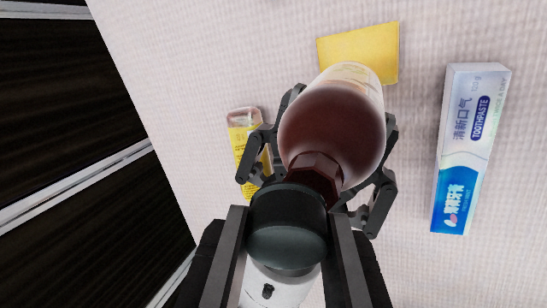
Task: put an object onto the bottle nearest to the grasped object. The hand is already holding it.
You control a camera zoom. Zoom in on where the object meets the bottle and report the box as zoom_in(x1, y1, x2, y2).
zoom_in(200, 90, 360, 250)
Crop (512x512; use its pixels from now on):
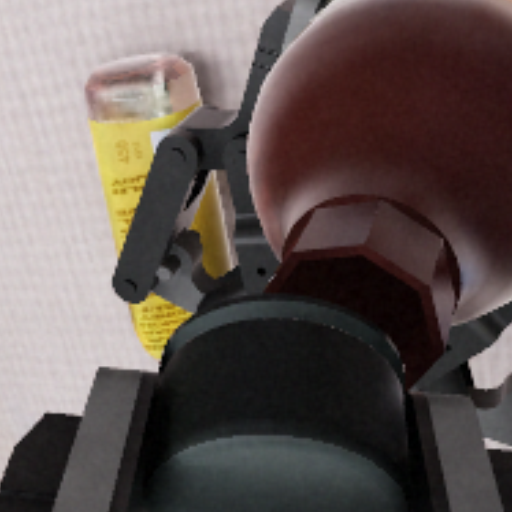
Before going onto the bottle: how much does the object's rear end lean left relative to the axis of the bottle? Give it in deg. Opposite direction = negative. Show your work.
Leading end at (280, 379)
10 mm back along its center line: (277, 450)
If it were straight, that would be at (256, 435)
The difference has a component of 25.8 px right
At about 9.07 px/mm, that's 25.8 / 9.07 = 2.8 mm
Its rear end leans asin(2.8 / 10) = 16° that way, so its leading end points left
Final answer: -16
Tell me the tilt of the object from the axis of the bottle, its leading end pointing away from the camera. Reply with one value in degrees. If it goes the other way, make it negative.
-8
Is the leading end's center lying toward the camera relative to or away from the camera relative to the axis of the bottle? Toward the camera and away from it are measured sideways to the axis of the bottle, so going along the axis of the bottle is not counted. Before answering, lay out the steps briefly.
Leading end at (280, 379), bottle at (348, 325)
Gap along the axis ≈ 8.0 mm
Pushed straight on, it lands at (297, 340)
Its miss has a component of 34.3 px away from the camera
Scale that way ≈ 6.21 px/mm
Offset = 34.3 / 6.21 = 5.5 mm
Final answer: away
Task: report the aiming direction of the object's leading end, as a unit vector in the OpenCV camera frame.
[0.08, -0.63, 0.77]
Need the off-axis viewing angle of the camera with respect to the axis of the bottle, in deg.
37°
